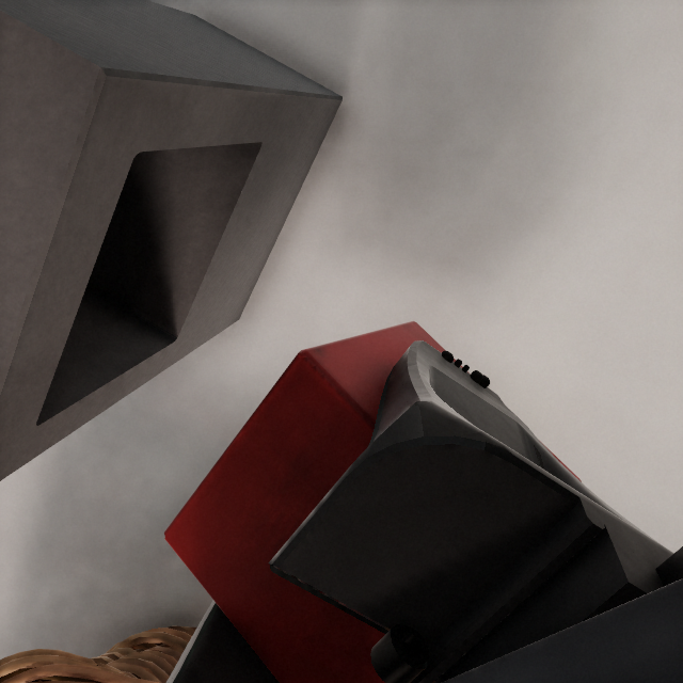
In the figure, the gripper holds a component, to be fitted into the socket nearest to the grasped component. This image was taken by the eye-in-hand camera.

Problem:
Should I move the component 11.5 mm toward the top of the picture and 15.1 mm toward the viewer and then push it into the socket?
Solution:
Not yet. Swing the component's rear end 15° toward the top of the picture and 10° away from the viewer, pivoting on its leading end. Then make that move, and push it straight in.
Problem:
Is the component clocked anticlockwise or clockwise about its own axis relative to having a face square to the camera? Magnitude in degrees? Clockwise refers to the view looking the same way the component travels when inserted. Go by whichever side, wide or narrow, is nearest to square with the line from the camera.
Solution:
32° anticlockwise
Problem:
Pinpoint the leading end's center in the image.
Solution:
(297, 418)
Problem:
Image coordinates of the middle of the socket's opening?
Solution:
(161, 269)
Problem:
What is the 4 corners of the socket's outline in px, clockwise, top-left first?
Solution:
(135, 152), (263, 141), (176, 340), (34, 427)
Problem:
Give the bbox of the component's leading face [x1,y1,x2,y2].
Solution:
[158, 318, 414, 536]
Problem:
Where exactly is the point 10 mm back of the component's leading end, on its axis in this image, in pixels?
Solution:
(329, 453)
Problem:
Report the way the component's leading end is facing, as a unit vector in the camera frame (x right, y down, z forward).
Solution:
[-0.69, -0.68, 0.27]
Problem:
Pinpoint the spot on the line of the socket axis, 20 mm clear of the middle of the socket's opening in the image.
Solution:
(250, 322)
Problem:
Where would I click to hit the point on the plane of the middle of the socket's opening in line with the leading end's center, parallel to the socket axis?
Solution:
(151, 331)
